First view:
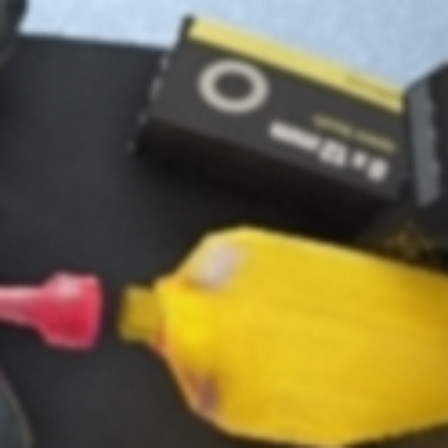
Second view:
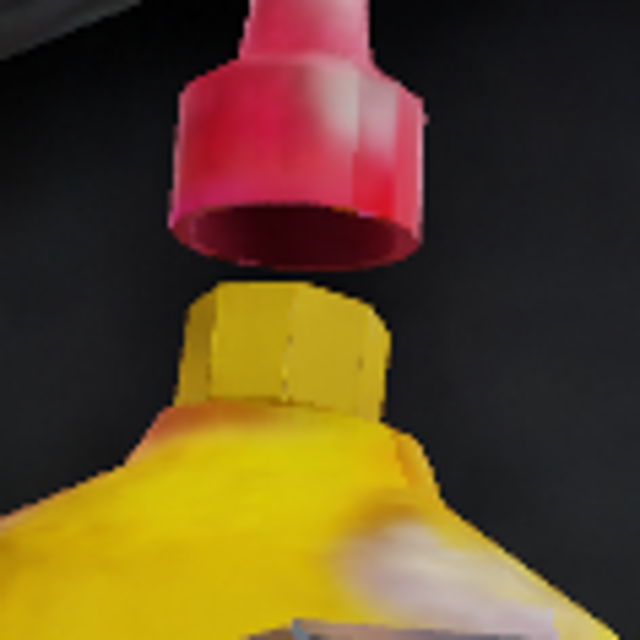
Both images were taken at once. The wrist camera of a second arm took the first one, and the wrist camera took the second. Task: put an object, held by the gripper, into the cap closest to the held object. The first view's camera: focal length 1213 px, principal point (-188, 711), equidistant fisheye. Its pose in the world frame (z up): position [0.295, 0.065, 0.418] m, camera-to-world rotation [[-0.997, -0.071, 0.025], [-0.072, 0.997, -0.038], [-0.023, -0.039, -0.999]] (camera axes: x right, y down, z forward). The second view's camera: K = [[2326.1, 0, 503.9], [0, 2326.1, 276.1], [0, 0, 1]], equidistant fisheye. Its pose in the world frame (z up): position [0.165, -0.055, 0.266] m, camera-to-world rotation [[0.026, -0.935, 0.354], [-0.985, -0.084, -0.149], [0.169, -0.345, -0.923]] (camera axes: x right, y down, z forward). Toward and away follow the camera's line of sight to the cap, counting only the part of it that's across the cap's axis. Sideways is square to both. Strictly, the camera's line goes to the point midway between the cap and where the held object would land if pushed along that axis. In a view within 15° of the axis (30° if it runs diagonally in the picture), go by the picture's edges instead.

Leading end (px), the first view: (124, 311)
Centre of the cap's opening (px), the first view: (90, 313)
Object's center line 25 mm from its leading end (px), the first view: (209, 326)
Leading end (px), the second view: (289, 320)
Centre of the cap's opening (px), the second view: (294, 234)
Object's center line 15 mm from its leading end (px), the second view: (266, 507)
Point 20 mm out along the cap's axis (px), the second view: (274, 481)
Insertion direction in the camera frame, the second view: [0.05, -0.96, 0.28]
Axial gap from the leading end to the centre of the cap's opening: 0.85 cm
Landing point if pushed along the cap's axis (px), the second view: (298, 214)
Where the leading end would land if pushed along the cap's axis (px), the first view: (95, 307)

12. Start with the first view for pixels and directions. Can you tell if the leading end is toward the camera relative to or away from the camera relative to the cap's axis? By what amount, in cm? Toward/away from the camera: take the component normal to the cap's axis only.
0.52 cm toward

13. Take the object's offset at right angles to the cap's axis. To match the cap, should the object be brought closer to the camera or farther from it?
Farther

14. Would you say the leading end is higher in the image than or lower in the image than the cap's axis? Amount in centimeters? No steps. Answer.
0.20 cm higher

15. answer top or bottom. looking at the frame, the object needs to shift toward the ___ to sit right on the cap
bottom

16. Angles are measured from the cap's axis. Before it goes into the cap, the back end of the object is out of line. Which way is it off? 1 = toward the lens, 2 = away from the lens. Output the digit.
1
